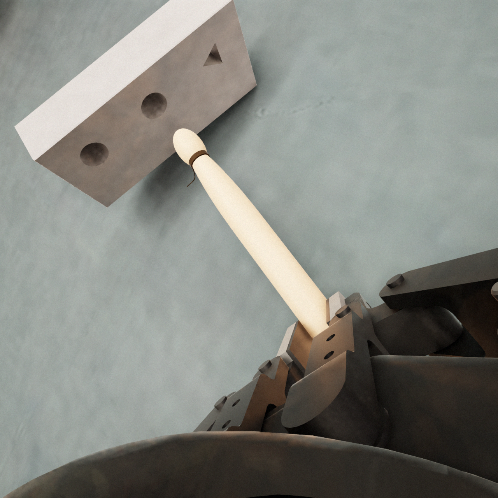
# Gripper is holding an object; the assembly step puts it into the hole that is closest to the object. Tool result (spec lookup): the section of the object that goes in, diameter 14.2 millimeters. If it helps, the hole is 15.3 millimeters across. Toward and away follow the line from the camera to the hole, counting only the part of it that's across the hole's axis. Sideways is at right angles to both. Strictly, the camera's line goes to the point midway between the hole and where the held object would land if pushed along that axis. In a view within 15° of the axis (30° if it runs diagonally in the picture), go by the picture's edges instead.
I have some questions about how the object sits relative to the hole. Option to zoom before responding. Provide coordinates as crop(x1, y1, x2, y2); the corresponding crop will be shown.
crop(100, 50, 250, 200)
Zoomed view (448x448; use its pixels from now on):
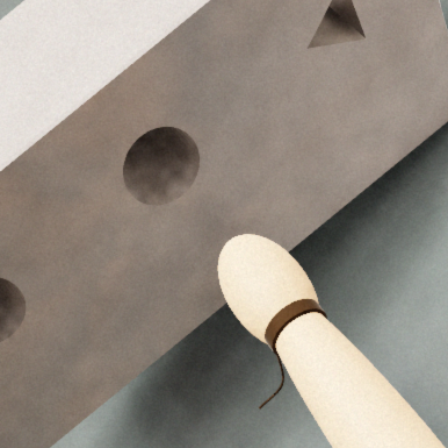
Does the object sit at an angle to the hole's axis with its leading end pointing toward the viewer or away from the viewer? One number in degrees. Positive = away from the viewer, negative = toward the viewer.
-9
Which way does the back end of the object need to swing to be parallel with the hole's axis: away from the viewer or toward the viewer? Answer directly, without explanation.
toward
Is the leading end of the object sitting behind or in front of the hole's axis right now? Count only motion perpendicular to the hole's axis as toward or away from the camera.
behind
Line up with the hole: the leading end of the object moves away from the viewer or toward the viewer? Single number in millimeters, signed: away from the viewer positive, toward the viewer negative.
-2.0
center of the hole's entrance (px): [162, 167]
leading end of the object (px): [233, 244]
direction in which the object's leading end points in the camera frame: [-0.58, -0.78, 0.22]
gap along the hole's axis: 23.2 mm
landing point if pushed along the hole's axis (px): [169, 172]
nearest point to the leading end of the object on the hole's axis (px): [225, 239]
